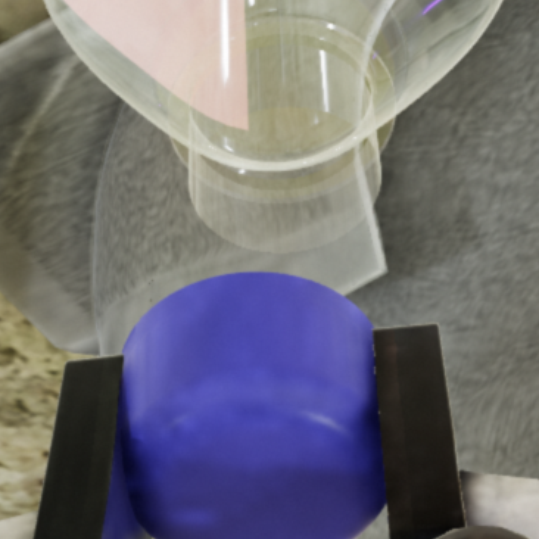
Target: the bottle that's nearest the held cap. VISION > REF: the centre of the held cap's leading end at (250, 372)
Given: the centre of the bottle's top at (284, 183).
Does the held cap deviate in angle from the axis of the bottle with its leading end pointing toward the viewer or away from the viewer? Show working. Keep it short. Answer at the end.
If it were straight, the held cap would be seen about 48° from end-on
It's seen about 43° from end-on
Its tail end leans 48 - 43 = 5° toward the viewer, so its leading end points away from the viewer
So: Away

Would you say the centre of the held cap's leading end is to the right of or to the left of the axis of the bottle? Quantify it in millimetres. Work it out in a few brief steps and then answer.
Leading end at (250, 372), bottle at (284, 183)
Gap along the axis ≈ 33.7 mm
Pushed straight on, it lands at (246, 184)
Its miss has a component of 37.9 px to the left
Scale that way ≈ 7.56 px/mm
Offset = 37.9 / 7.56 = 5.0 mm
So: Left, 5.0 mm
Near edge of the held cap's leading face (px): (245, 269)
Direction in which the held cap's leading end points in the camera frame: [0.03, -0.69, 0.72]
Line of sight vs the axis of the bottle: 41°
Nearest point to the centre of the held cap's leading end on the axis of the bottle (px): (293, 372)
